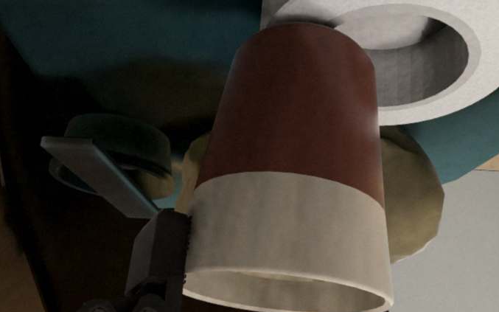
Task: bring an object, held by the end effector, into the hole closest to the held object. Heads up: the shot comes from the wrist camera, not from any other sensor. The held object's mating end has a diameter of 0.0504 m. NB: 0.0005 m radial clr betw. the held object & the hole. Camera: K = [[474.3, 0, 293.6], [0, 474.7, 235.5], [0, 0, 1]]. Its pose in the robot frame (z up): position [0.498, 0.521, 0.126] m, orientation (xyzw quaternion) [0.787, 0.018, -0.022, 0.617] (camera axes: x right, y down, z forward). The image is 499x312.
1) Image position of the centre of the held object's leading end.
(304, 69)
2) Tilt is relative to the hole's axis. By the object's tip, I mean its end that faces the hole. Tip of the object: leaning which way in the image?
Right
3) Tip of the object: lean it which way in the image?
Left
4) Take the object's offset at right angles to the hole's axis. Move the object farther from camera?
Yes
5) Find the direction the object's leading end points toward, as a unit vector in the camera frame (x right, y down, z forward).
[0.10, -0.95, 0.30]
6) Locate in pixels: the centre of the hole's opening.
(385, 67)
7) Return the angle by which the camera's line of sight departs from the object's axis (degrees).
53
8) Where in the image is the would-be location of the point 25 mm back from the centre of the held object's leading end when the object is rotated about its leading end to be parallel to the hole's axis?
(300, 140)
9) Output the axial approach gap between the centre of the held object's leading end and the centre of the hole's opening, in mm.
3.5
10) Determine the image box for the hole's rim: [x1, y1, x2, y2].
[307, 12, 468, 106]
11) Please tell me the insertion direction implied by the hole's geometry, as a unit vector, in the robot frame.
[0.00, 0.00, -1.00]
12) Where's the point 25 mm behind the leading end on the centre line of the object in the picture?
(296, 137)
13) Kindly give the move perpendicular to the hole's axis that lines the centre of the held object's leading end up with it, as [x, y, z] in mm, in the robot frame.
[26.7, -1.8, 0.0]
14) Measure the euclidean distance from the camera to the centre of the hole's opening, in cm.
16.9 cm
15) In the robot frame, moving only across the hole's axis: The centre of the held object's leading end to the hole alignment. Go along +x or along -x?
+x
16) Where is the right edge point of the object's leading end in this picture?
(372, 71)
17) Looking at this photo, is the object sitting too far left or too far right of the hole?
It's sitting too far left.
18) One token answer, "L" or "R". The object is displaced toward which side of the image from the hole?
L
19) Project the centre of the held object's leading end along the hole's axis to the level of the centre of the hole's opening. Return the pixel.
(304, 59)
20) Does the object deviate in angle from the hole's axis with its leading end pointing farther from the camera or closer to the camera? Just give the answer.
Farther
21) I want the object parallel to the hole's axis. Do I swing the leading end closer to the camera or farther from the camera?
Closer
